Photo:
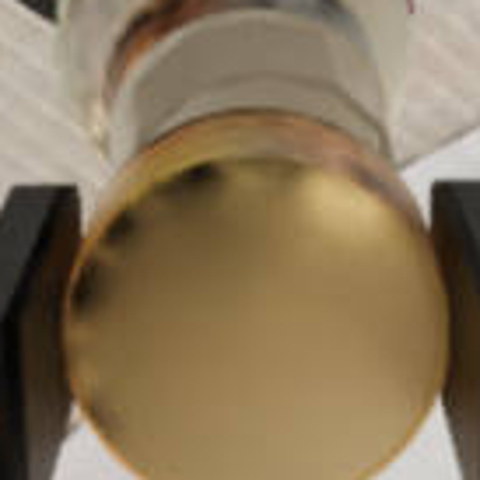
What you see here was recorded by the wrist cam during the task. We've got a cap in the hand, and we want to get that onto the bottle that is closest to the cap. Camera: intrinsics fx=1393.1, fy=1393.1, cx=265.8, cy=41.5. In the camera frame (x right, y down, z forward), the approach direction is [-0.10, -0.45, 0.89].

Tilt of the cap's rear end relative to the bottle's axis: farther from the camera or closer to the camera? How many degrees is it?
15 degrees closer

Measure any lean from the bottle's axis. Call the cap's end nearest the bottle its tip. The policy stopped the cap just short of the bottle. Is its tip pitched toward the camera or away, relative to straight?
Its tip is pitched away from the camera.

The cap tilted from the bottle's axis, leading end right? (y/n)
yes

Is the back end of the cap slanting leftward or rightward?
It slants leftward.

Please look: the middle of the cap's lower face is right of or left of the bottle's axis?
left

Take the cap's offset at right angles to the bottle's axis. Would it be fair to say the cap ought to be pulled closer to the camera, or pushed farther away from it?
pulled
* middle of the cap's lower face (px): [257, 276]
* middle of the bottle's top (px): [260, 192]
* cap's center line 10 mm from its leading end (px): [256, 311]
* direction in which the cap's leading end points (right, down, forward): [0.00, -0.22, 0.98]

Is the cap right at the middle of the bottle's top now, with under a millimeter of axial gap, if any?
no
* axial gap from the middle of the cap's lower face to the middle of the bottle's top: 14.6 mm
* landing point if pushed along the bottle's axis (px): [246, 206]
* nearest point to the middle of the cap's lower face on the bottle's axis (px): [273, 261]
